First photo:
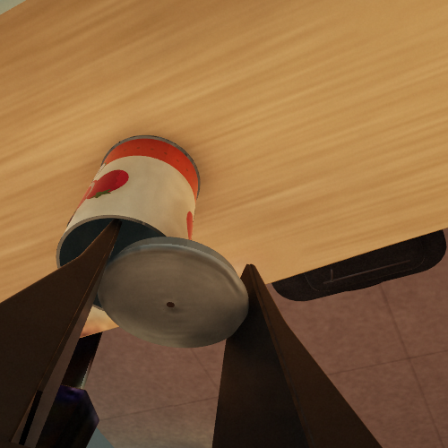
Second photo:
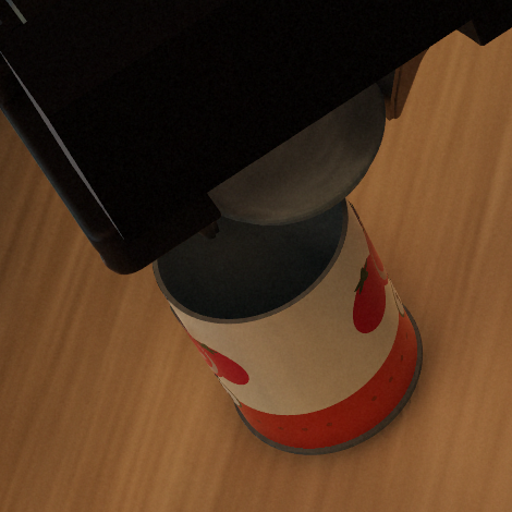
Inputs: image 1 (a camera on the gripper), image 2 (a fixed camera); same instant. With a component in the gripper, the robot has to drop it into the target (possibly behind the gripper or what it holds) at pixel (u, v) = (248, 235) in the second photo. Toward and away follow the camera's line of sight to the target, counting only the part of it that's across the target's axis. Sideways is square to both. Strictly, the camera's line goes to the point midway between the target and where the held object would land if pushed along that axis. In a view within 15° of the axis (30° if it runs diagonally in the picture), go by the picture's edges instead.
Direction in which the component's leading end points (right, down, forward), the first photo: [0.12, -0.52, 0.84]

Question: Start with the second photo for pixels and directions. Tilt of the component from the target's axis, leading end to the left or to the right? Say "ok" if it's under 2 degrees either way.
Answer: ok

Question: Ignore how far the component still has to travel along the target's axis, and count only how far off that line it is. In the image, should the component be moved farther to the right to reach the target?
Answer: No

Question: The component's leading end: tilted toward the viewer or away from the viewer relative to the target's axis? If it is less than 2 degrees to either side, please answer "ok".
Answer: Away

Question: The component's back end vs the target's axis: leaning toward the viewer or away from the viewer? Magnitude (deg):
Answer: Toward, 5.7 degrees
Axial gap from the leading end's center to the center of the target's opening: 7.7 mm
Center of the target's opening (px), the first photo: (120, 268)
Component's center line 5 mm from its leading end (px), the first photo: (172, 297)
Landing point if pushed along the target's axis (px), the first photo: (177, 266)
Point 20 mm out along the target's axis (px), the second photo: (217, 182)
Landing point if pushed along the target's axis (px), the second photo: (296, 162)
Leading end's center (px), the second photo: (285, 142)

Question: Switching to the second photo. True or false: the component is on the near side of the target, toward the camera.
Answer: False

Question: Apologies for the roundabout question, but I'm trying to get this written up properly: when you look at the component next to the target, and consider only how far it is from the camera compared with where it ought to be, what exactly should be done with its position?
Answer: Move it closer to the camera
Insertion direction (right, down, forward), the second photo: [0.34, 0.52, 0.78]
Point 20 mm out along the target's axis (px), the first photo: (103, 317)
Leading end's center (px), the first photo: (174, 283)

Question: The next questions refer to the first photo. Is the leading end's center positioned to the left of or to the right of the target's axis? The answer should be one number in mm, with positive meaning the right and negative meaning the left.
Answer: 18.5

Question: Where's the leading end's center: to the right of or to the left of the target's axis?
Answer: Right

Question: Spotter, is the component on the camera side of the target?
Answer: Yes

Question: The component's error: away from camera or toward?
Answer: Toward the camera.

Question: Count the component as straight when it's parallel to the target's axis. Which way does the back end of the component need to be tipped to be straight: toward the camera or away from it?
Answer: The back end needs to be tipped toward the camera.

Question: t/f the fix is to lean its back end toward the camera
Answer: true
